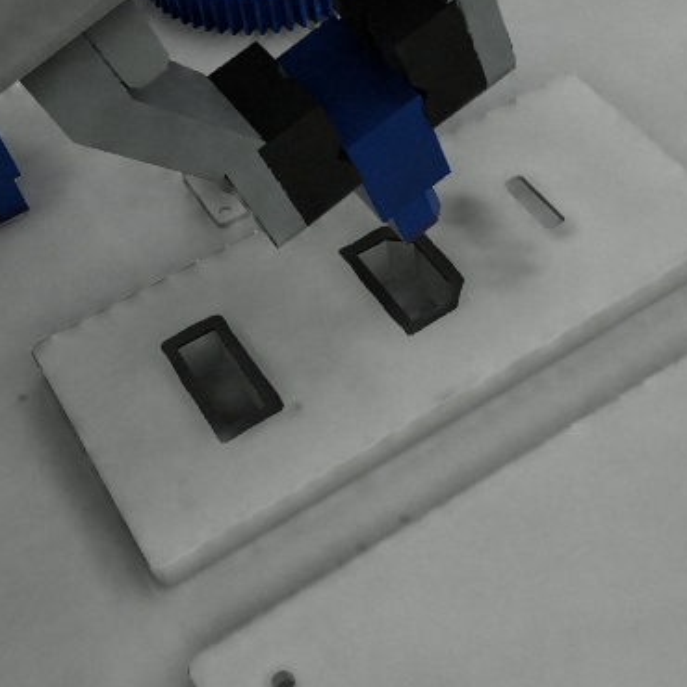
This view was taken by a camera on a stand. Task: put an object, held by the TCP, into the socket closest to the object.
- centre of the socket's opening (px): [406, 273]
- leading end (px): [397, 197]
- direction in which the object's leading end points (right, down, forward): [0.29, 0.42, 0.86]
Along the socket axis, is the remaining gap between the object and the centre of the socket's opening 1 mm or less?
no
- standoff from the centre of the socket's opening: 2.3 cm
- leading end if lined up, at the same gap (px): [397, 178]
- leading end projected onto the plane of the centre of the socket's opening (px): [406, 290]
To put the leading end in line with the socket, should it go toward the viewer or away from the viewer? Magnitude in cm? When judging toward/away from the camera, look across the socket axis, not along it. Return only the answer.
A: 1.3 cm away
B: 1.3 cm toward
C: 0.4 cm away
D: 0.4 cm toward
C
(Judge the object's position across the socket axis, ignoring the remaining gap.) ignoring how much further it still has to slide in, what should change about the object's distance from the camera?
make it farther
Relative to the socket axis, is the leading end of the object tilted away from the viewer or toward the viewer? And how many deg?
away, 6.3 degrees
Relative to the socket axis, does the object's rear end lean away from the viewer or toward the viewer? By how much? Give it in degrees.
toward, 6.3 degrees
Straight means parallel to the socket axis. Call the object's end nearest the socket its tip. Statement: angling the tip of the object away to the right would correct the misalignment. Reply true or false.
false
